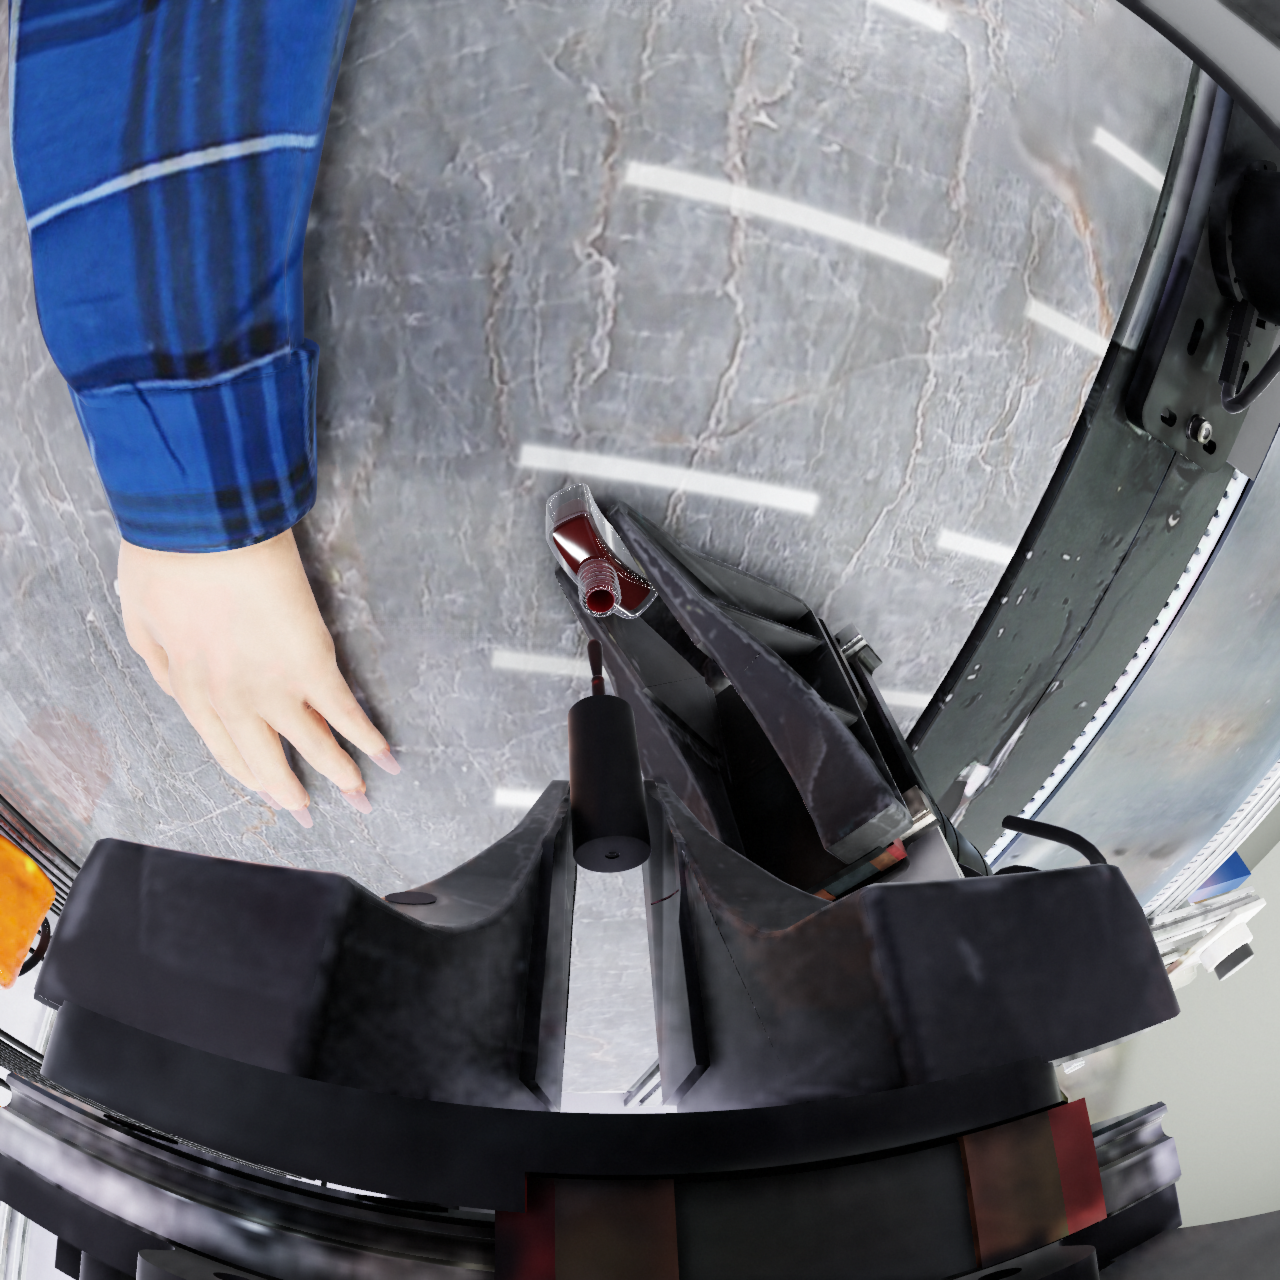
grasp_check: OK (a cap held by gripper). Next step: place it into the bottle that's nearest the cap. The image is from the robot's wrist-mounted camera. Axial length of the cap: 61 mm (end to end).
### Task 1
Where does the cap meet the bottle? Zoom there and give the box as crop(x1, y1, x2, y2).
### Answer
crop(440, 530, 660, 750)
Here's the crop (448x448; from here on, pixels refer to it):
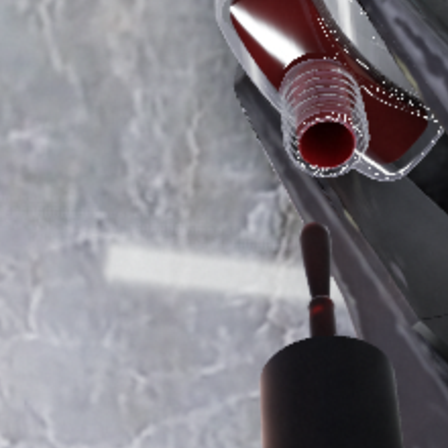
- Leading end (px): [314, 230]
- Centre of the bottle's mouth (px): [326, 144]
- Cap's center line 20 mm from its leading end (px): [323, 348]
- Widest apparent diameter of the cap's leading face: 31 px
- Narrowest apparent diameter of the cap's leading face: 23 px
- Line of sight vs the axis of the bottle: 33°
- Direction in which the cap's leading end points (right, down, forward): [-0.10, -0.66, 0.74]
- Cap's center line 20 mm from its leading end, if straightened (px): [320, 335]
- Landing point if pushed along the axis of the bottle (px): [309, 146]
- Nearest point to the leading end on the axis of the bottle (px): [333, 229]
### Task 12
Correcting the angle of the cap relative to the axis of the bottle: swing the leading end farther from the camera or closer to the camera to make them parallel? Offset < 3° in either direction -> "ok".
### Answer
Farther
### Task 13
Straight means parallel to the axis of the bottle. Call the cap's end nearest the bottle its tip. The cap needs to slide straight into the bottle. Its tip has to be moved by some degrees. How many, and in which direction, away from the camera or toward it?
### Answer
6 degrees, away from the camera.
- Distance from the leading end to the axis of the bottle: 2.5 mm
